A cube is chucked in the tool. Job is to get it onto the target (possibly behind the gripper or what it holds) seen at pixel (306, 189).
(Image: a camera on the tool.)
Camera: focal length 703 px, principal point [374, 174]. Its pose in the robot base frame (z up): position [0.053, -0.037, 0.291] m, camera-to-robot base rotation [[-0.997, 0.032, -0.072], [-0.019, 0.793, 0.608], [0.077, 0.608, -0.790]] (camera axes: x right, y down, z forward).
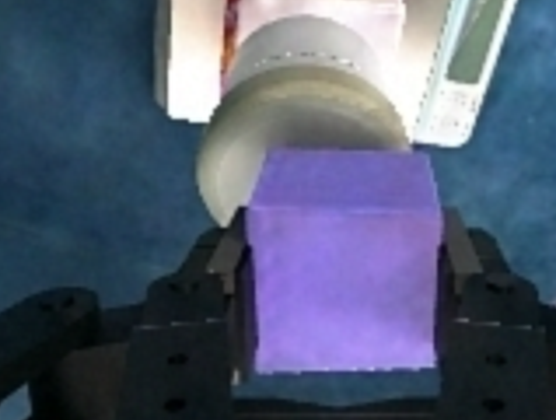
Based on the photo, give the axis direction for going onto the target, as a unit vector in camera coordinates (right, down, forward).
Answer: [-0.08, -0.61, 0.79]
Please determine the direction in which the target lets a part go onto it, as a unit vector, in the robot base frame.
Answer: [0.00, 0.00, -1.00]
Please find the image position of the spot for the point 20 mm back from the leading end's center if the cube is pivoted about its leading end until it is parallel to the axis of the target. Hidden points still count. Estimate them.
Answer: [353, 277]
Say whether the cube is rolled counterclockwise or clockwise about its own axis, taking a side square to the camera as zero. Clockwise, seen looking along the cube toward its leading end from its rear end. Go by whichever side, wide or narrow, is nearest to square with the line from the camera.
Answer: Counterclockwise
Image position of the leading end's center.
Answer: [348, 217]
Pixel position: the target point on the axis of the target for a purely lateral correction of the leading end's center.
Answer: [306, 216]
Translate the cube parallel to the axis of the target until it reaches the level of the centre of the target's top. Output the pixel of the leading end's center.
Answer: [346, 189]
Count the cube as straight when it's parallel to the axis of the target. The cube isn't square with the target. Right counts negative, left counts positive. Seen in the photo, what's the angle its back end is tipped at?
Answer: 3°
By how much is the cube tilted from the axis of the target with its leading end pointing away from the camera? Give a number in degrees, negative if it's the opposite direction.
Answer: 15
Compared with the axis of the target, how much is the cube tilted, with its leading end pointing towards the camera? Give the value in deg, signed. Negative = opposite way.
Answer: -15
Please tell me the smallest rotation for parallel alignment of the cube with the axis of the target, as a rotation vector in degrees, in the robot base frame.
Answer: [-15, -3, 0]
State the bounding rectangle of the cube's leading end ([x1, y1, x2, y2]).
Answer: [264, 146, 429, 283]
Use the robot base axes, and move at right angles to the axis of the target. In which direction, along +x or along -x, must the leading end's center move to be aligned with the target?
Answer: +x
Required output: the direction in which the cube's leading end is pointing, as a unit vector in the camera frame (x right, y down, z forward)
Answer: [-0.02, -0.38, 0.92]
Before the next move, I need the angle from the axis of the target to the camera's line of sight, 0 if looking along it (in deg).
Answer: 39
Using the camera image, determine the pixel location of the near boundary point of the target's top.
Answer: [301, 105]
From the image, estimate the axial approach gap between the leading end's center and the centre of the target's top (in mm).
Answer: 10.5
